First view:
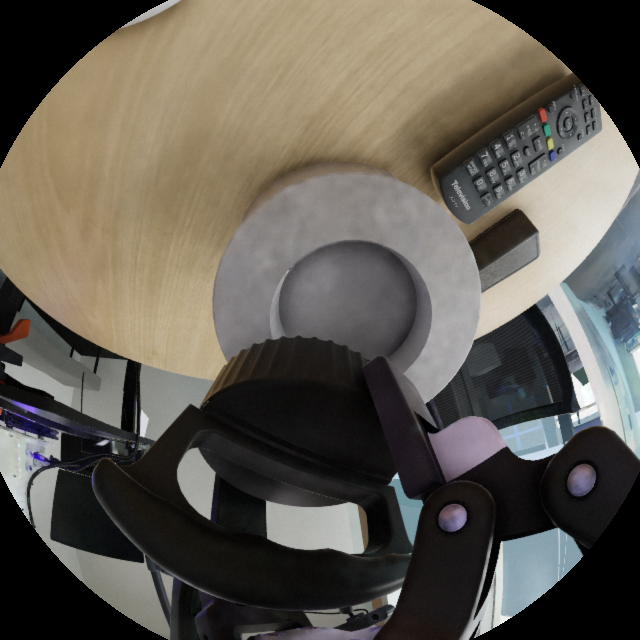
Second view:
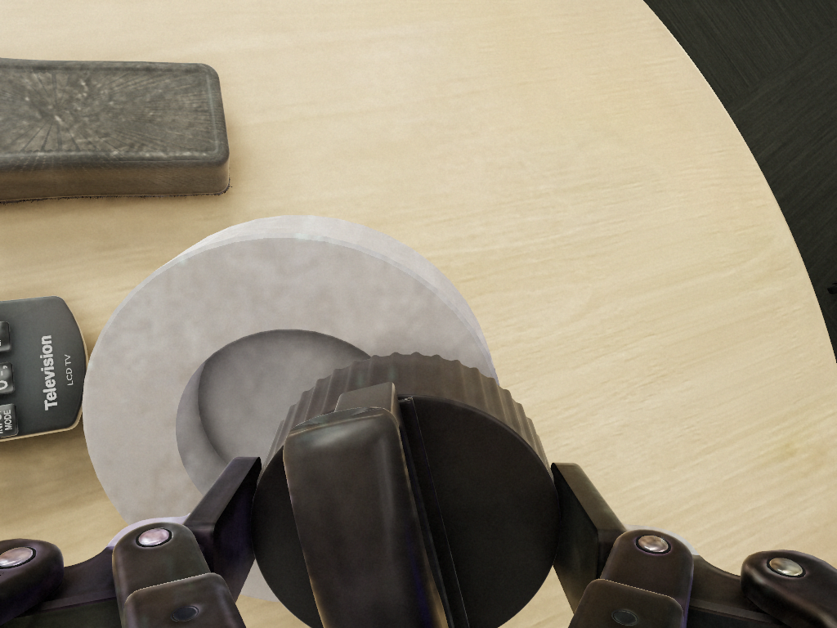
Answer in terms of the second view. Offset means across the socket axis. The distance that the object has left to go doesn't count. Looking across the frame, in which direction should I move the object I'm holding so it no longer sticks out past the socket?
To the left.
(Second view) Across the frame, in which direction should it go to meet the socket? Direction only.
left
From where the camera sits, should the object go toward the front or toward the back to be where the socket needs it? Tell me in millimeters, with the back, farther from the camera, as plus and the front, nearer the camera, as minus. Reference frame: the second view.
+10.9 mm
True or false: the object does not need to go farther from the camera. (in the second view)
False
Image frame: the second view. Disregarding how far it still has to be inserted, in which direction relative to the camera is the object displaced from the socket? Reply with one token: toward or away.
toward
